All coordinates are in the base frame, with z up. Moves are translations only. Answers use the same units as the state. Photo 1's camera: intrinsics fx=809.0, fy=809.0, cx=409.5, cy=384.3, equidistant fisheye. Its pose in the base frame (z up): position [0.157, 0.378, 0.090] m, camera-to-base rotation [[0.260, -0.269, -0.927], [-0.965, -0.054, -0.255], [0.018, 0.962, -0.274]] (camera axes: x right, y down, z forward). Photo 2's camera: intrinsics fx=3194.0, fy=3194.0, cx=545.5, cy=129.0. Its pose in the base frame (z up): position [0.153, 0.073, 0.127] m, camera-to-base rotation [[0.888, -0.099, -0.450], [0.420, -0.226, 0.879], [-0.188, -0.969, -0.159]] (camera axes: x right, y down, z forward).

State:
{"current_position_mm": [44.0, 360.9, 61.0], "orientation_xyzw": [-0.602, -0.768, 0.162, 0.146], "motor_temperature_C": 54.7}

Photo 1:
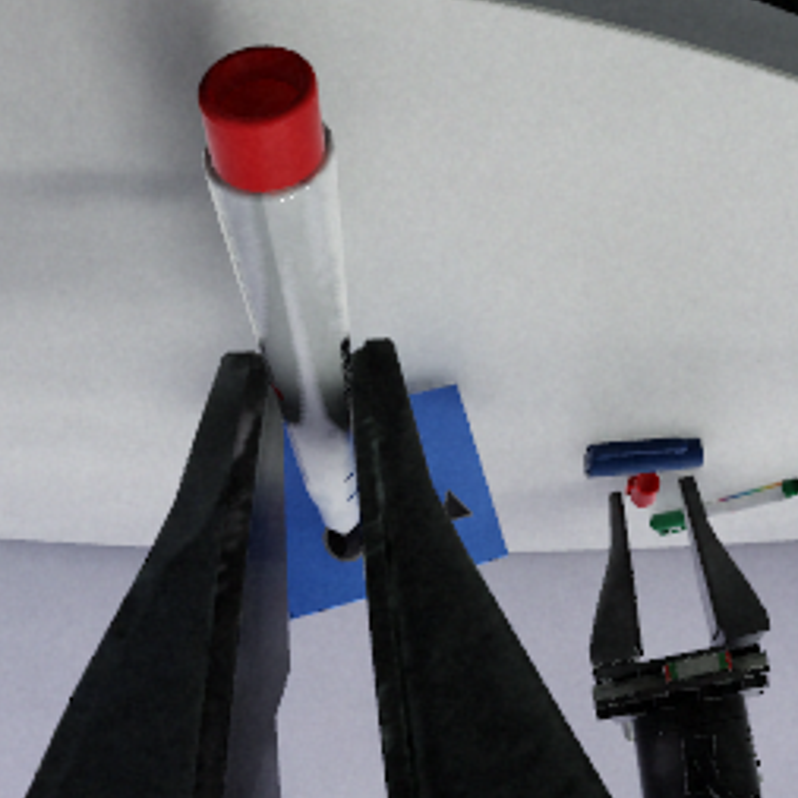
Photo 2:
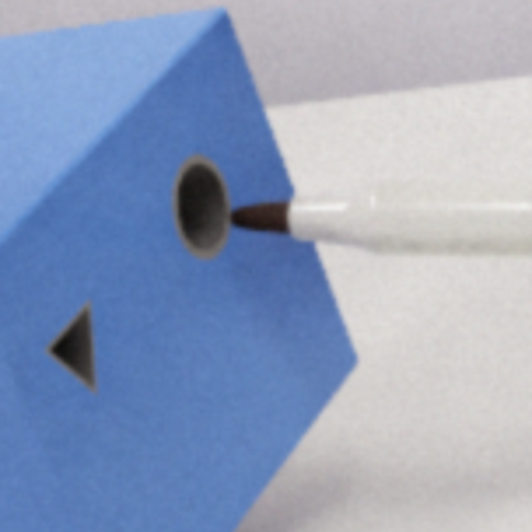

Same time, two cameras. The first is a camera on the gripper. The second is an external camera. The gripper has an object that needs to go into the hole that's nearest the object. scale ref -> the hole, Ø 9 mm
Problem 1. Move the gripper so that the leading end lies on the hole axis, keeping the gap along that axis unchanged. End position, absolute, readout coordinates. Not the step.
[44.0, 360.1, 62.5]

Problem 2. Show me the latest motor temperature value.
54.7 C

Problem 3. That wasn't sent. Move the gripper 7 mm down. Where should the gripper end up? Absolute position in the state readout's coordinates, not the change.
[44.0, 360.9, 54.0]
